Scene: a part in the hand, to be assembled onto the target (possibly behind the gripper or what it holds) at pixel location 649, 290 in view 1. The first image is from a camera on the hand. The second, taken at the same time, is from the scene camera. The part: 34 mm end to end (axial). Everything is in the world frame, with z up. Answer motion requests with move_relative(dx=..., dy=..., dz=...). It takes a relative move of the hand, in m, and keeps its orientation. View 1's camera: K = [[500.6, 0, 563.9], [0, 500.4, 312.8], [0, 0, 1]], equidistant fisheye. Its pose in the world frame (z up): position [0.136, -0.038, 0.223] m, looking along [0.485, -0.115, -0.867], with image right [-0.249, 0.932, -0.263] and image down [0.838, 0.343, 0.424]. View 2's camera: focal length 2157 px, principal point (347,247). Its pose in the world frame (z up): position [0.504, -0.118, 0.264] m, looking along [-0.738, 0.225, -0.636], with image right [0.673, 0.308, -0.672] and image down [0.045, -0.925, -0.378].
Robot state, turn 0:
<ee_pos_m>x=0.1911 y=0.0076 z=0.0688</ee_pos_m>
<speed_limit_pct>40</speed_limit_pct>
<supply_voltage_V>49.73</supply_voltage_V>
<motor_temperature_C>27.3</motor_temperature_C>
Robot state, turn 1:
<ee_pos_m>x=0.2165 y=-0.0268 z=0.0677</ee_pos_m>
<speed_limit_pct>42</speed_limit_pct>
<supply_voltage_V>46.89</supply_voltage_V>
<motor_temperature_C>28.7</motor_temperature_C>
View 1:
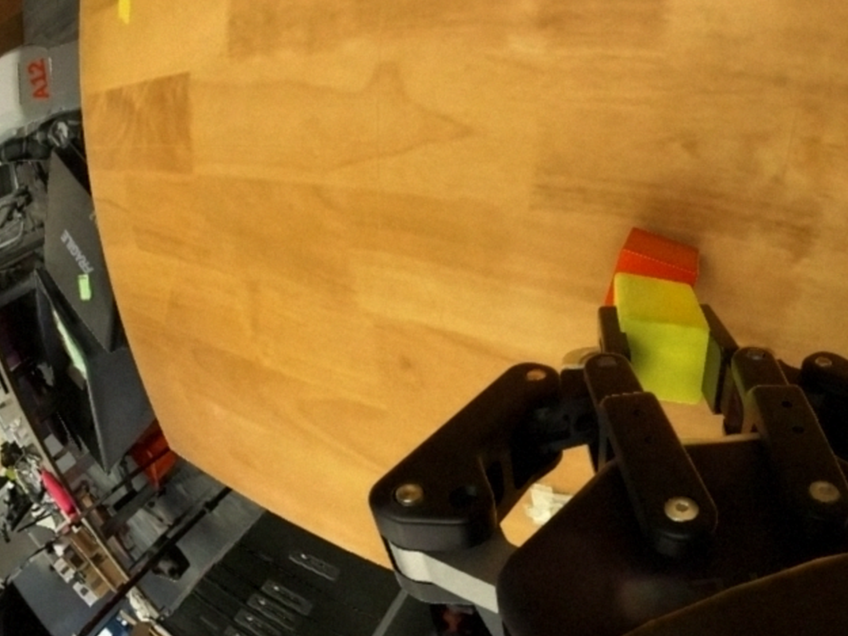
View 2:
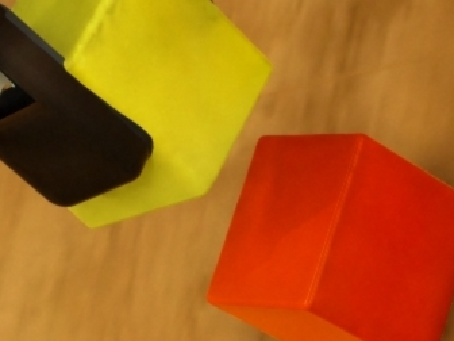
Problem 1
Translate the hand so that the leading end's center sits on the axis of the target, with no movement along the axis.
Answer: move_relative(dx=0.0021, dy=-0.0028, dz=0.0000)
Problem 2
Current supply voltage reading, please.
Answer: 46.89 V
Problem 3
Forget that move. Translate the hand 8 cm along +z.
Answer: move_relative(dx=0.0000, dy=0.0000, dz=0.0800)
